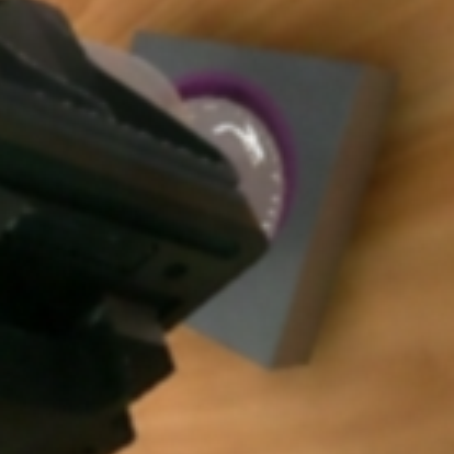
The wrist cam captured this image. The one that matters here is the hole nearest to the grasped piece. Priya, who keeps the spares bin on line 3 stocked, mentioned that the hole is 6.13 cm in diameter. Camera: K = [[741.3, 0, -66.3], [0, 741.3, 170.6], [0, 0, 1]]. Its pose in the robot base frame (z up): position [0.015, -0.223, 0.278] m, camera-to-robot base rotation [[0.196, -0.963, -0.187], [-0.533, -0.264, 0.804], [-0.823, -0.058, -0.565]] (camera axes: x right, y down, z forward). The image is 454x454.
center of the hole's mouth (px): (197, 173)
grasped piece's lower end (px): (199, 191)
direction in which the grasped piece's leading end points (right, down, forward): [0.84, 0.11, 0.54]
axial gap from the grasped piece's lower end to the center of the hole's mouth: 15 mm
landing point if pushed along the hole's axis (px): (229, 193)
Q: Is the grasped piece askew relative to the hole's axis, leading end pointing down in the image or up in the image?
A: down
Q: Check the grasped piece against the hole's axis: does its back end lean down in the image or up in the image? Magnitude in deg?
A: up, 3°
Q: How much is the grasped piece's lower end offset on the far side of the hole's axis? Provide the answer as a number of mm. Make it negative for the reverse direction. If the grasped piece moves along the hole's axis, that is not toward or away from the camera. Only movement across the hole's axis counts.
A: -12
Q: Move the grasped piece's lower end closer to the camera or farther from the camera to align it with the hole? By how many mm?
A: farther, 12 mm
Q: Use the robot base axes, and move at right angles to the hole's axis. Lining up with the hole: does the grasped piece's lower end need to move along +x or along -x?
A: +x
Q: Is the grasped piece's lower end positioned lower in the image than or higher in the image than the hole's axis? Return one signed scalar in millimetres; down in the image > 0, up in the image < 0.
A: 6
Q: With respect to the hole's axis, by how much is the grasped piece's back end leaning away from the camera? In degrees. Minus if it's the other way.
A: 2
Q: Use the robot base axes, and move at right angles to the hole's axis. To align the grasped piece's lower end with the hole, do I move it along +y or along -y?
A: +y
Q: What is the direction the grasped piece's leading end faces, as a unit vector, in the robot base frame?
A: [-0.04, -0.05, -1.00]
